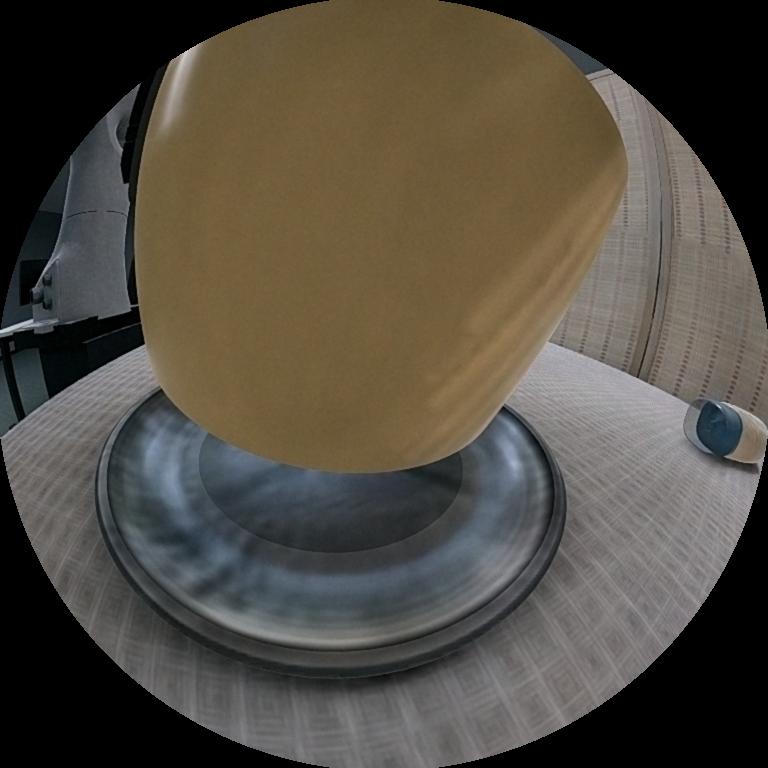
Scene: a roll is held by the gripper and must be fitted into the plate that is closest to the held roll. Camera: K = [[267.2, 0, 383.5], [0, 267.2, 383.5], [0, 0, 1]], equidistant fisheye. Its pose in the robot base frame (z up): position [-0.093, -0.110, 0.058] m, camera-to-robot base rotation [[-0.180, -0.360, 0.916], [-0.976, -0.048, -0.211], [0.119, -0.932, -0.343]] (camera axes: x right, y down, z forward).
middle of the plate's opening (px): [332, 408]
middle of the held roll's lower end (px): [335, 313]
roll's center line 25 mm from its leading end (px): [360, 225]
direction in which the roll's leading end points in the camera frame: [-0.31, 0.74, 0.59]
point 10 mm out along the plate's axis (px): [334, 377]
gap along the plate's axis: 28 mm
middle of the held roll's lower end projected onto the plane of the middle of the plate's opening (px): [329, 406]

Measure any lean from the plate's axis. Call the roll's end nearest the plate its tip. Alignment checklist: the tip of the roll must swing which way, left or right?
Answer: right

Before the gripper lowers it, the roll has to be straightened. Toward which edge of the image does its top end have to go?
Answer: Left

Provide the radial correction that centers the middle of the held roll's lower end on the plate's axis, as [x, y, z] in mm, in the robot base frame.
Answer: [-0.8, -1.2, 0.0]

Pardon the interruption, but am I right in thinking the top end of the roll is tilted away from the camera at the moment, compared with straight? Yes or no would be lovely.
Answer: No

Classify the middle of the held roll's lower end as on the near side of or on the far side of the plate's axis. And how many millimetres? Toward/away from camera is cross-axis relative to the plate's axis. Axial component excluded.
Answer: 1 mm to the far side

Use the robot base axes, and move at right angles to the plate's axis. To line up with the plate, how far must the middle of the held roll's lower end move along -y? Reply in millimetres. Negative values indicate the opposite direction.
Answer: 1

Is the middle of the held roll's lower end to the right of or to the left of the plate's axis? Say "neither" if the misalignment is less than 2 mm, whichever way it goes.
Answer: neither

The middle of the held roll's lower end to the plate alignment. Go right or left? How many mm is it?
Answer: 1 mm right

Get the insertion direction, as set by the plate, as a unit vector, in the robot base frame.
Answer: [0.00, 0.00, -1.00]
